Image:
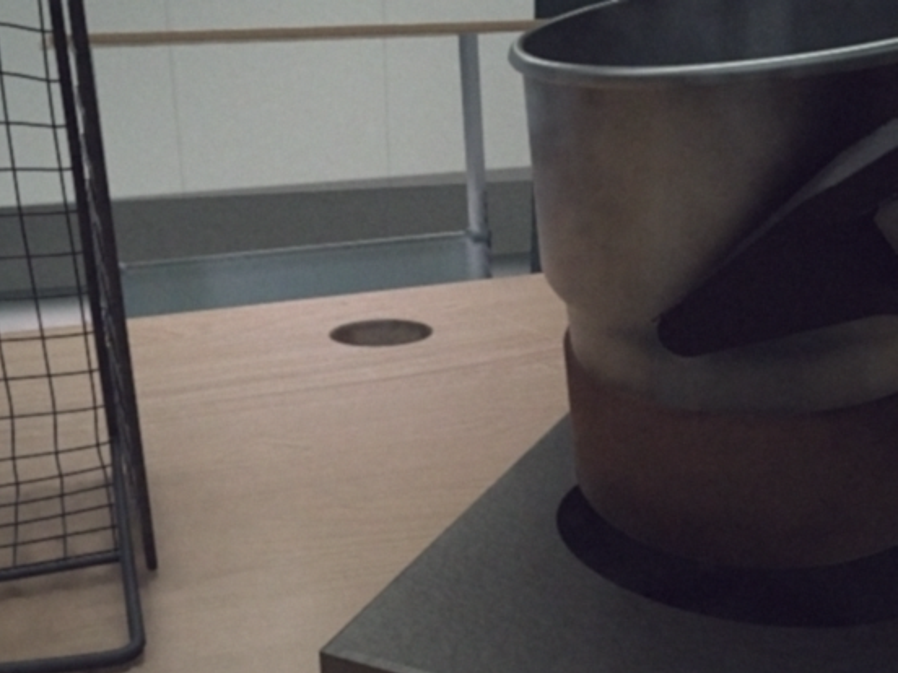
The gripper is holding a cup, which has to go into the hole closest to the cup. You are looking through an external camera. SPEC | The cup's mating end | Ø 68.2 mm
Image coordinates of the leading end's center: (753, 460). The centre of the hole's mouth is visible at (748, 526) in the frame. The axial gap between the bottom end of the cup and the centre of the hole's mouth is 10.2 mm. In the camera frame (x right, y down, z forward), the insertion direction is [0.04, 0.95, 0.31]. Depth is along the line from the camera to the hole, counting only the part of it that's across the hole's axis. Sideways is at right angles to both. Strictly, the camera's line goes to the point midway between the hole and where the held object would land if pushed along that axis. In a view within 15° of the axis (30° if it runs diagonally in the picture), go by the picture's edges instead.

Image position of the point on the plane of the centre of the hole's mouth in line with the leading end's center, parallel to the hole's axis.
(749, 508)
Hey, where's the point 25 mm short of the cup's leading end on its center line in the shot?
(753, 344)
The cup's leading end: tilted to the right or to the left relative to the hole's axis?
right
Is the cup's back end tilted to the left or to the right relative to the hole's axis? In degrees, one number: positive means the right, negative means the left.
-4
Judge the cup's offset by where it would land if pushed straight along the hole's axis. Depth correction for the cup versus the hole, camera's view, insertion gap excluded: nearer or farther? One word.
nearer
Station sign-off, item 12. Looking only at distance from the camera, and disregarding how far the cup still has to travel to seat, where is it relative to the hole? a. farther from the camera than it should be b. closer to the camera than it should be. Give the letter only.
a
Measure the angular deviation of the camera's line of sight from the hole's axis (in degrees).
65°
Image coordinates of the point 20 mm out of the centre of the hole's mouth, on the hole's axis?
(757, 427)
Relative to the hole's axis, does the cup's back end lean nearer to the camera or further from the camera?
nearer
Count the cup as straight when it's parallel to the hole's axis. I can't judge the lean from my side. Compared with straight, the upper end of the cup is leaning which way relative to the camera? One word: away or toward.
toward
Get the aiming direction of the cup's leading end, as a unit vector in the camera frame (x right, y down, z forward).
[0.16, 0.88, 0.45]
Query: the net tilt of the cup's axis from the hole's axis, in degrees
12°
